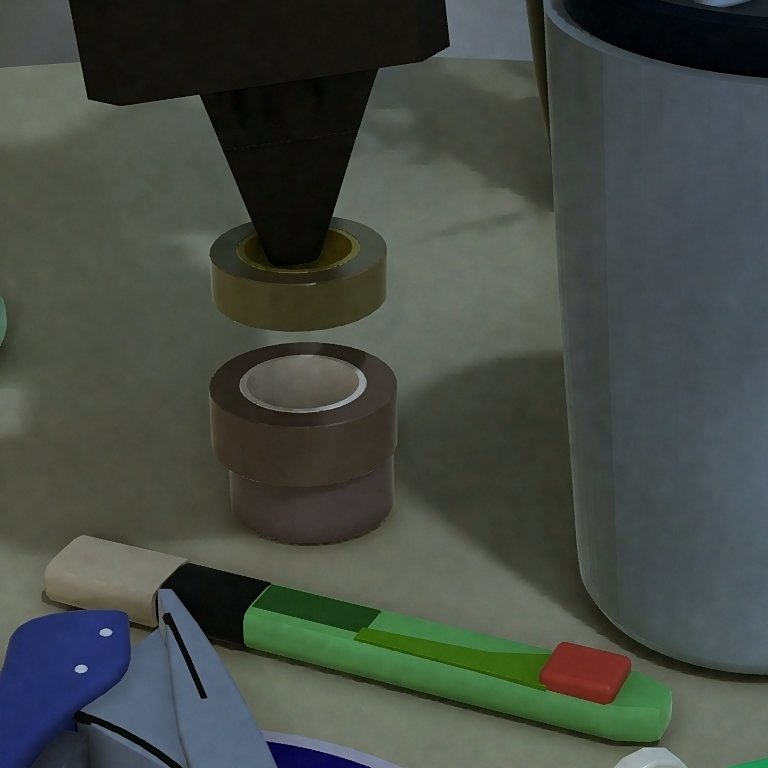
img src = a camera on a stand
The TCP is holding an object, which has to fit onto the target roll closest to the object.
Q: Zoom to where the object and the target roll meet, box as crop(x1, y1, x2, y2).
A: crop(100, 190, 420, 510)
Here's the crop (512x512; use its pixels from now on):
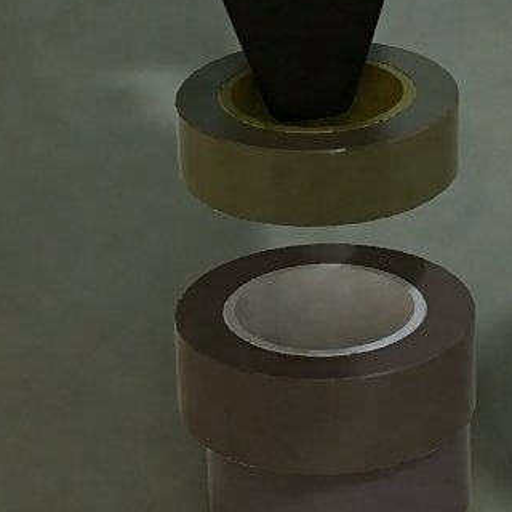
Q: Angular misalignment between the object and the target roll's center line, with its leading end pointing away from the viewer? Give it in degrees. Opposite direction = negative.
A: -0.3
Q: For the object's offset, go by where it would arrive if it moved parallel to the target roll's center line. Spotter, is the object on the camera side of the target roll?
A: No
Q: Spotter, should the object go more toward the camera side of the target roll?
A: Yes
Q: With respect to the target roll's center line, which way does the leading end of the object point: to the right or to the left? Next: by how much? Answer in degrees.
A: 0.5 degrees right
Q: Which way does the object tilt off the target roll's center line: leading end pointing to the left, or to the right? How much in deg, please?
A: 0.5 degrees right
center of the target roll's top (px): (324, 307)
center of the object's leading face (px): (319, 168)
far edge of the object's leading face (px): (318, 111)
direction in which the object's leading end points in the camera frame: [0.02, 0.89, 0.45]
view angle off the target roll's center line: 62.9 degrees
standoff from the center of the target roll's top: 19.3 mm
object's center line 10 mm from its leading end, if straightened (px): (317, 100)
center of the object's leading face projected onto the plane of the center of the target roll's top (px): (323, 295)
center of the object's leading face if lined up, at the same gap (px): (321, 179)
